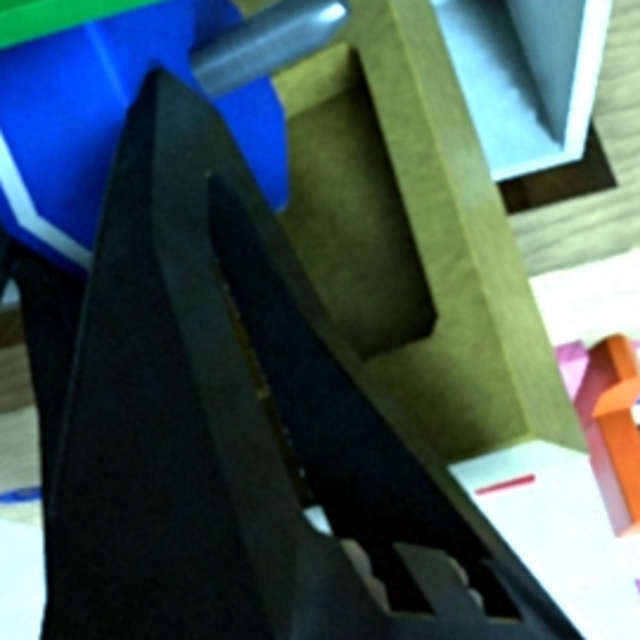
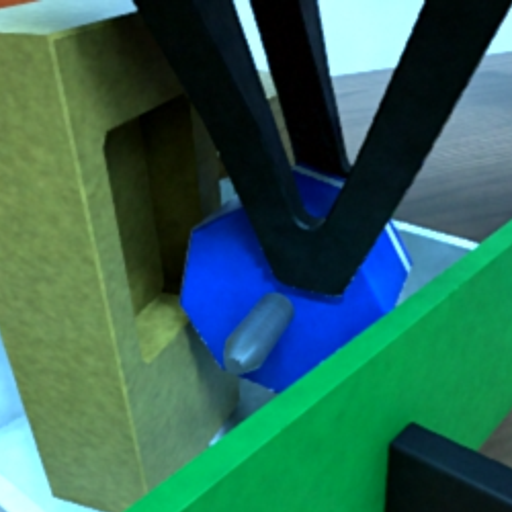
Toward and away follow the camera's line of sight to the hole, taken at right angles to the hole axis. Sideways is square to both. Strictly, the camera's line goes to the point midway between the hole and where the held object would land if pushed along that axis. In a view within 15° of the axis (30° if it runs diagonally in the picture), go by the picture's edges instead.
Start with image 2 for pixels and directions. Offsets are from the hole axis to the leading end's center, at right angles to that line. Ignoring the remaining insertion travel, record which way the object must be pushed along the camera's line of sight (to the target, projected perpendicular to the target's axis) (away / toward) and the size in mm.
Toward, 14 mm
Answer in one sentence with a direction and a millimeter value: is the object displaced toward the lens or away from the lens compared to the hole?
It is displaced 14 mm away from the lens.
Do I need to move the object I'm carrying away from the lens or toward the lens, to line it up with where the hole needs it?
I need to move it toward the lens.
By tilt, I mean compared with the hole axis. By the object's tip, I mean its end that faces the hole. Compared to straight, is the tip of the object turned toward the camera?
Yes
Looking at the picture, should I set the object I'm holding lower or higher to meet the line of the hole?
higher
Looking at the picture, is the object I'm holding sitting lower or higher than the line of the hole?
lower
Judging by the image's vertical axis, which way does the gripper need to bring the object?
Up
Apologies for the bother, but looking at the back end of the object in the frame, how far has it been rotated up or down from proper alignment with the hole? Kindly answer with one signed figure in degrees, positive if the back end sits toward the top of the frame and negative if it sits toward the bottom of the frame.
-13°
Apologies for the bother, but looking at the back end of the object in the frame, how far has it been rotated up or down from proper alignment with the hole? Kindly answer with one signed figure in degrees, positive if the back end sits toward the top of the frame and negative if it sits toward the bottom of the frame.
-13°
